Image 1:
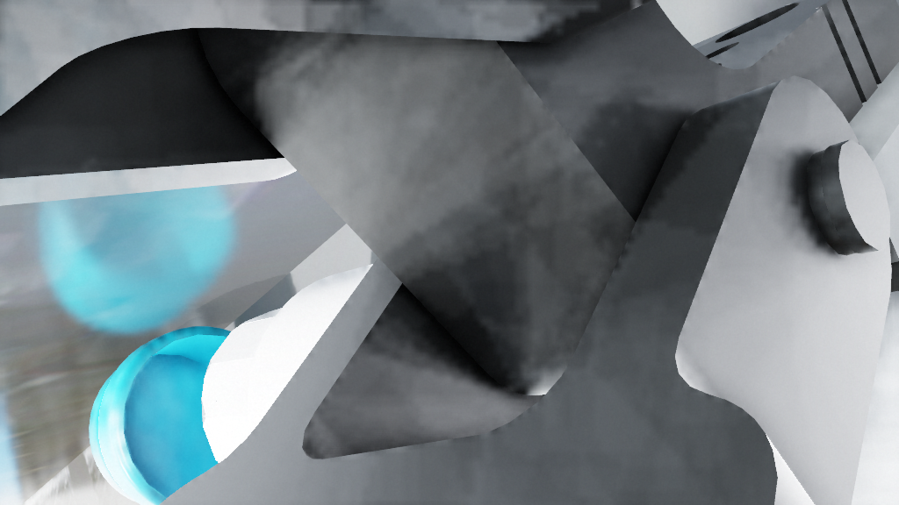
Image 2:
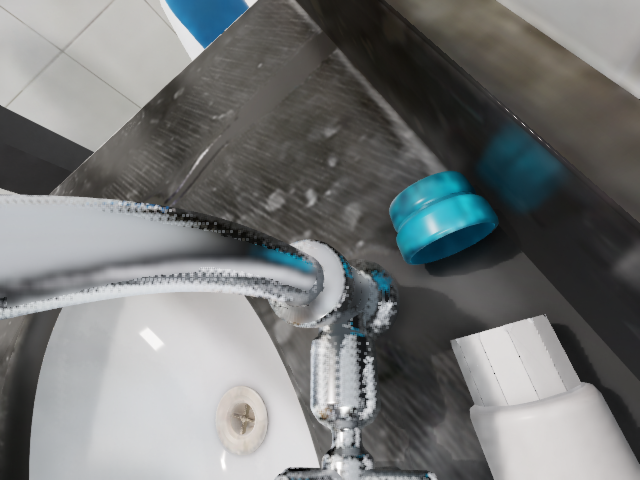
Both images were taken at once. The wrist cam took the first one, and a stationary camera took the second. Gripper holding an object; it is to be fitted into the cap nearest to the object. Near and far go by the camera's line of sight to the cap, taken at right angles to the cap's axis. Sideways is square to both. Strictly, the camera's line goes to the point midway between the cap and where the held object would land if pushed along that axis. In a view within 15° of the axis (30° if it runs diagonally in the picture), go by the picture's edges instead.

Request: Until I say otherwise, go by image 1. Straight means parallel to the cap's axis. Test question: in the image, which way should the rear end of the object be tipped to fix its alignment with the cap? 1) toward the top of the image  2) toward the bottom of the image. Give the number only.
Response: 1
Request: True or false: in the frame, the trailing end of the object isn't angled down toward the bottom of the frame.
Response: False
